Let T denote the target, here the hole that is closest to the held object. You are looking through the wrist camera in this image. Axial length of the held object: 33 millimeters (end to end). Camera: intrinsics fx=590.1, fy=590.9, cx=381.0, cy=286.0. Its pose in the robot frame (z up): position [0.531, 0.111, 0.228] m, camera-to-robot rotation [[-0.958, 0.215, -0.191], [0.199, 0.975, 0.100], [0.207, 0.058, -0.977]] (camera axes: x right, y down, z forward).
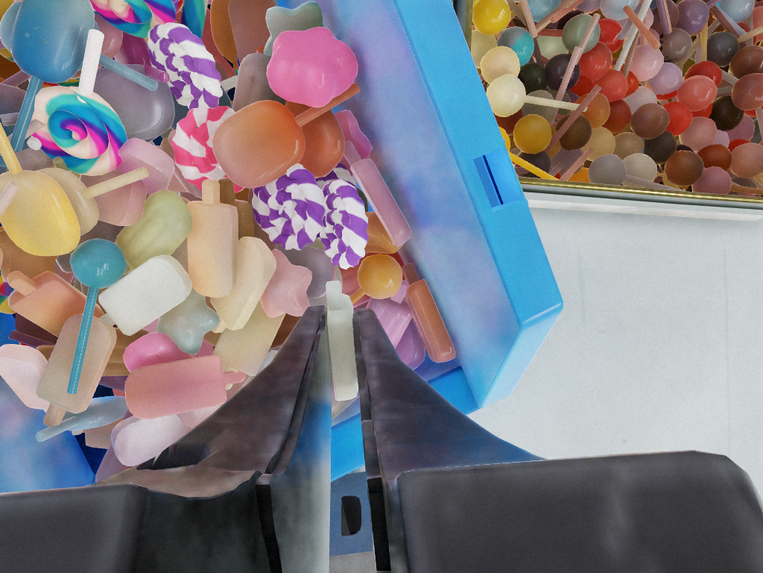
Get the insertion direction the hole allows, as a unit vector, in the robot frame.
[-0.03, 0.89, -0.44]
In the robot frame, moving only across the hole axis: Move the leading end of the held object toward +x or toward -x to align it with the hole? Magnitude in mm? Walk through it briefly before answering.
Move to the right ≈ -6.4 mm, along [-1.00, 0.00, 0.08]
Move further from the camera ≈ 8.6 mm, along [-0.07, -0.45, -0.89]
x: -6.4 × -1.0 + 8.6 × -0.07 = 5.8 mm
Answer: 5.8 mm +x
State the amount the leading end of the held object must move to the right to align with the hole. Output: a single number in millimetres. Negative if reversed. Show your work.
Leading end at x=346, y=390, hole at x=351, y=514
Gap along the axis ≈ 60.1 mm
Pushed straight in, it lands at x=375, y=531
Its miss has a component of 20.0 px to the right
Scale that way ≈ 3.13 px/mm
Offset = 20.0 / 3.13 = 6.4 mm
Answer: -6.4
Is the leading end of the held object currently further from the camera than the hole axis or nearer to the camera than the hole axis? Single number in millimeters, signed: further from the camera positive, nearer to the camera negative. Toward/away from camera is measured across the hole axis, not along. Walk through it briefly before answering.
Leading end at x=346, y=390, hole at x=351, y=514
Gap along the axis ≈ 60.1 mm
Pushed straight in, it lands at x=375, y=531
Its miss has a component of 22.9 px nearer to the camera
Scale that way ≈ 2.67 px/mm
Offset = 22.9 / 2.67 = 8.6 mm
Answer: -8.6
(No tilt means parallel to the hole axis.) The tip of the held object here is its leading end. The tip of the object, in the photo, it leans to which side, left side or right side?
left
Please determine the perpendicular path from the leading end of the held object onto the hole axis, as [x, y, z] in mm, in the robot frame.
[5.8, -3.8, -8.2]
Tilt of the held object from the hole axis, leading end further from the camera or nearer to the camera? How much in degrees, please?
1° nearer
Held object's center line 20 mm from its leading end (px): x=341, y=327
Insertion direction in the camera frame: [0.12, 0.84, 0.53]
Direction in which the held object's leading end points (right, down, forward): [0.04, 0.86, 0.51]
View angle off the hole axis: 38°
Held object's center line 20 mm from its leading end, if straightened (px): x=334, y=328
